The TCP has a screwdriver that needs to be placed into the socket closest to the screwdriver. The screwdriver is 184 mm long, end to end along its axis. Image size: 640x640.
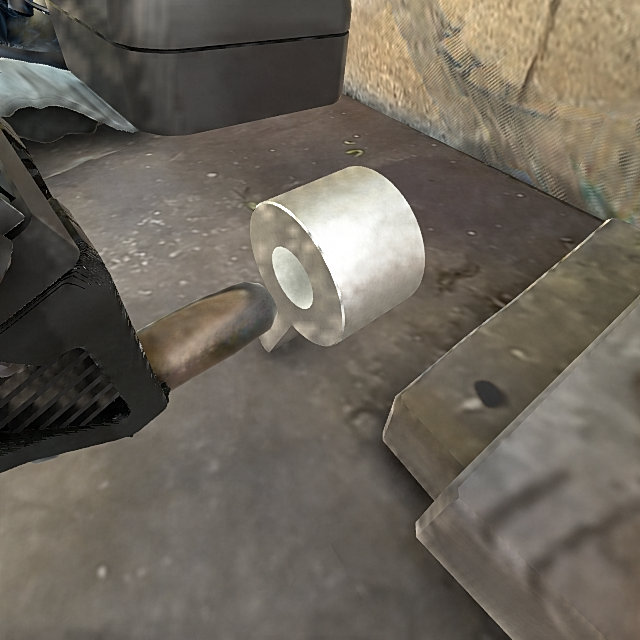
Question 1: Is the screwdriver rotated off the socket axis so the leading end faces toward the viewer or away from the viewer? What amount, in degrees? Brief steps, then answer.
If it were straight, the screwdriver would be seen about 71° from end-on
It's seen about 71° from end-on
Its tail end leans 71 - 71 = 0°
Answer: 0 degrees
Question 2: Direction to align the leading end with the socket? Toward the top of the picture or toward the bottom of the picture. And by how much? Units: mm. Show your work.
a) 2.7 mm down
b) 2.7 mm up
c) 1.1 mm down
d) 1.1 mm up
Leading end at (268, 299), socket at (291, 279)
Gap along the axis ≈ 9.7 mm
Pushed straight in, it lands at (289, 288)
Its miss has a component of 7.1 px toward the bottom of the picture
Scale that way ≈ 2.63 px/mm
Offset = 7.1 / 2.63 = 2.7 mm
Answer: b
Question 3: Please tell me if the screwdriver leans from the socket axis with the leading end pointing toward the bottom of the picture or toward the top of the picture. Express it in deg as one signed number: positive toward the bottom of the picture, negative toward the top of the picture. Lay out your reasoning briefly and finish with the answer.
Leading end at (268, 299)
30 mm back along its center line: (197, 338)
If it were straight, that would be at (196, 337)
The difference has a component of 0.7 px toward the bottom of the picture
At about 2.89 px/mm, that's 0.7 / 2.89 = 0.2 mm
Its tail end leans asin(0.2 / 30) = 0° that way
Answer: 0
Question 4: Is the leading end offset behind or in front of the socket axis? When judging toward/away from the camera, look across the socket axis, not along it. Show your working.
Leading end at (268, 299), socket at (291, 279)
Gap along the axis ≈ 9.7 mm
Pushed straight in, it lands at (289, 288)
Its miss has a component of 6.3 px away from the viewer
Scale that way ≈ 1.04 px/mm
Offset = 6.3 / 1.04 = 6.1 mm
Answer: Behind
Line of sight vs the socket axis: 66 degrees
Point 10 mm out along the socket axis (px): (269, 290)
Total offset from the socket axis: 6.7 mm
